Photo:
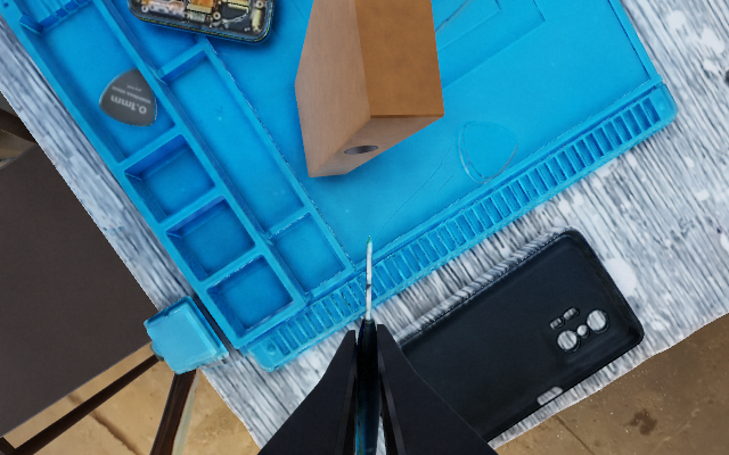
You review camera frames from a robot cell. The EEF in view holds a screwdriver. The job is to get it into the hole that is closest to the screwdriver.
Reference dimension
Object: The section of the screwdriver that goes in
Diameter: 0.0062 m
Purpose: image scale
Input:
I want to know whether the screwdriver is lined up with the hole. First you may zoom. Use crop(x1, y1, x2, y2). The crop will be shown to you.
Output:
crop(280, 120, 530, 370)
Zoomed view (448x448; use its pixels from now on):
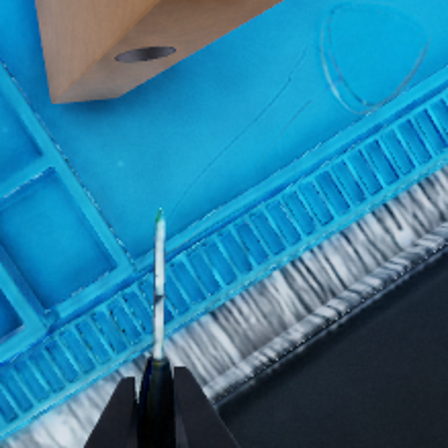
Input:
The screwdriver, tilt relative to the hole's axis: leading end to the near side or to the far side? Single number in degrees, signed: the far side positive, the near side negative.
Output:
7
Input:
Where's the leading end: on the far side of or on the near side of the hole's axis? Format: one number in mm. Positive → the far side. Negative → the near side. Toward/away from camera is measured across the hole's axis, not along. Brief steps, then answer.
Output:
Leading end at (160, 208), hole at (145, 54)
Gap along the axis ≈ 33.7 mm
Pushed straight in, it lands at (138, 59)
Its miss has a component of 3.9 px to the far side
Scale that way ≈ 0.95 px/mm
Offset = 3.9 / 0.95 = 4.1 mm
Answer: 4.1
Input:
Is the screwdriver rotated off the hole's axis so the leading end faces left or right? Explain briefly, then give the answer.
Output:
Leading end at (160, 208)
30 mm back along its center line: (158, 341)
If it were straight, that would be at (178, 335)
The difference has a component of 20.8 px left
At about 4.38 px/mm, that's 20.8 / 4.38 = 4.7 mm
Its back end leans asin(4.7 / 30) = 9° that way, so its leading end points right
Answer: Right
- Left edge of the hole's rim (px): (117, 58)
